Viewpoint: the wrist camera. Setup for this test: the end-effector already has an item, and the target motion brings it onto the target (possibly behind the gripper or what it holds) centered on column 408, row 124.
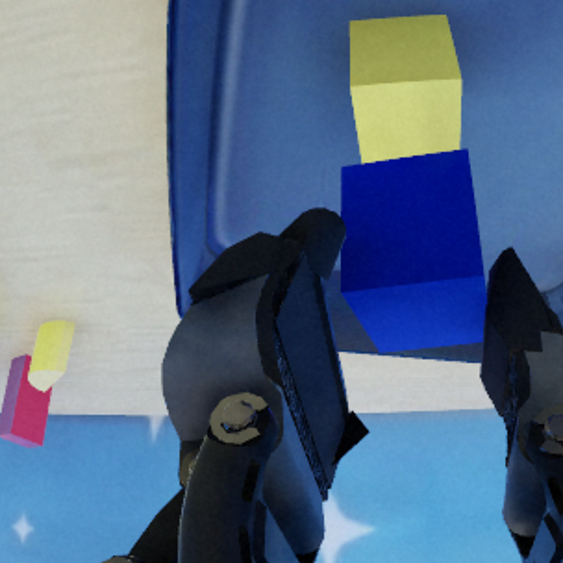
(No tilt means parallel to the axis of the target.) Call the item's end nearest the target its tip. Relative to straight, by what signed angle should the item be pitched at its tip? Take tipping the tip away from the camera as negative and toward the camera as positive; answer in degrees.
-6°
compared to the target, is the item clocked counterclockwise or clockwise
counterclockwise
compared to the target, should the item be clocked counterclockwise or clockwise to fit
clockwise
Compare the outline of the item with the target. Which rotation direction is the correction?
Clockwise
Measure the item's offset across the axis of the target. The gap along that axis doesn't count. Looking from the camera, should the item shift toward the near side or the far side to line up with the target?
Near side
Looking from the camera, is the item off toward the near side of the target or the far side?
Far side
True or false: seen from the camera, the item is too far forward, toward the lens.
False
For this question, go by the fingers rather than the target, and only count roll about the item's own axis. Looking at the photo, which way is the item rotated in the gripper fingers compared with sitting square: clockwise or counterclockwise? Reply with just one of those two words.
counterclockwise
